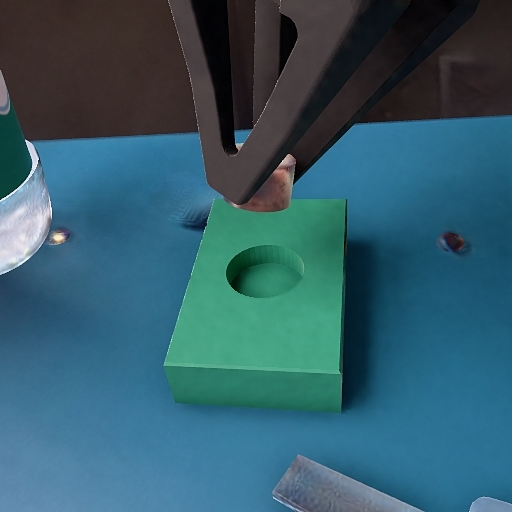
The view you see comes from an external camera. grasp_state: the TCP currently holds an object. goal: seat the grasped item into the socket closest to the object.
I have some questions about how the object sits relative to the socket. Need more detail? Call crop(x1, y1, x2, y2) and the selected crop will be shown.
crop(180, 110, 390, 320)
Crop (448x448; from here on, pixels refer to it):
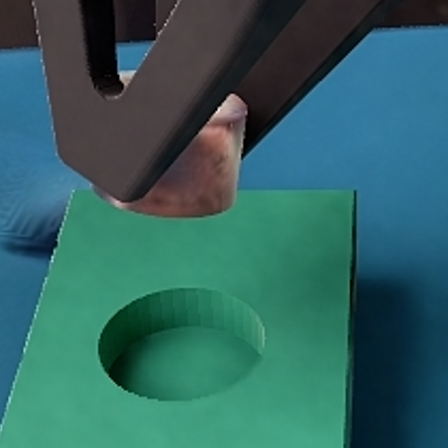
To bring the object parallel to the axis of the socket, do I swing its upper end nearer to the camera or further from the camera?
Nearer
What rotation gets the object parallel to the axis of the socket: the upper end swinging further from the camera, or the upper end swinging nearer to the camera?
Nearer
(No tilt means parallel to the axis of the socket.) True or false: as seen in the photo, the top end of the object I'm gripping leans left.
False
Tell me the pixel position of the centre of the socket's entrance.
[181, 340]
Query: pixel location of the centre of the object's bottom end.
[163, 191]
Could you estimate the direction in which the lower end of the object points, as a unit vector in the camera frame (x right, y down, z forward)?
[-0.12, 0.90, 0.43]
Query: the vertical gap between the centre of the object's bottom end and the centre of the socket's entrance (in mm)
30.4 mm
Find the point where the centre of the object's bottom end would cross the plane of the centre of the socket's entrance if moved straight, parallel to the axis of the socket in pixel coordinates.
[180, 339]
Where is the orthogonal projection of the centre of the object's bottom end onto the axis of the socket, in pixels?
[163, 192]
